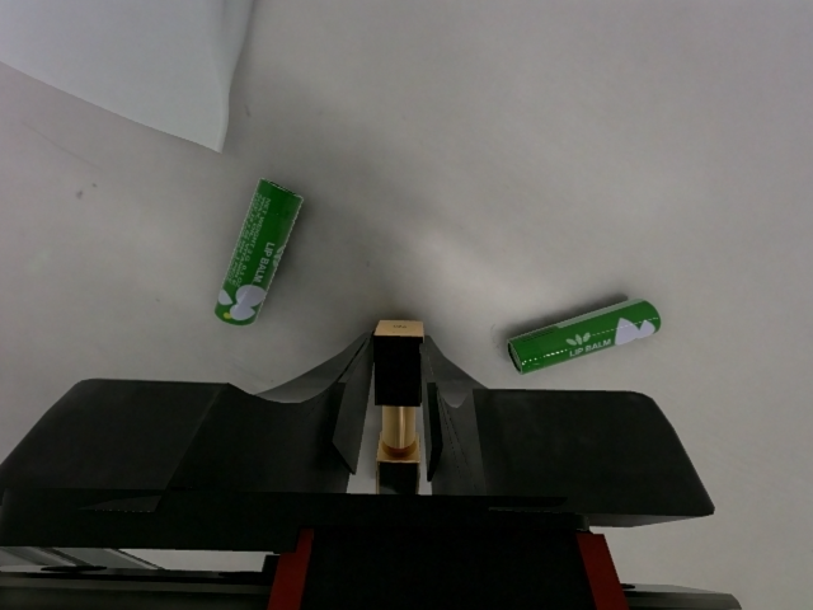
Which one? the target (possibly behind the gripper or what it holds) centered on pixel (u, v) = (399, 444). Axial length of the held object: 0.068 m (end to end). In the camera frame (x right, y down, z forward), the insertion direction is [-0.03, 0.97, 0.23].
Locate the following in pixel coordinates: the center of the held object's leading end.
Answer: x=398, y=445
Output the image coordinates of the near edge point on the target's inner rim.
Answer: x=398, y=458
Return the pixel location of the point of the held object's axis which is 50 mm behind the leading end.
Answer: x=399, y=361
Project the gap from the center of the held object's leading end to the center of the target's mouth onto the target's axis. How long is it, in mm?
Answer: 1 mm
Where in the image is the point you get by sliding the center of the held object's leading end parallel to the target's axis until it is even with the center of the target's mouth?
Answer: x=398, y=446
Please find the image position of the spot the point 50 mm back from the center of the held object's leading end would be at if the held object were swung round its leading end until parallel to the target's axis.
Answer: x=401, y=360
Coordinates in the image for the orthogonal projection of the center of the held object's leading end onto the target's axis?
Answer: x=399, y=443
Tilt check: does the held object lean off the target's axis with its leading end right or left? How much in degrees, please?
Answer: right, 1°
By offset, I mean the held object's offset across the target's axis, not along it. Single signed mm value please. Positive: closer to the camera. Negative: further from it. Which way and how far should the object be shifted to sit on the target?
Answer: -2
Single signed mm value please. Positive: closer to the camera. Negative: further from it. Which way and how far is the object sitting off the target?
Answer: 2
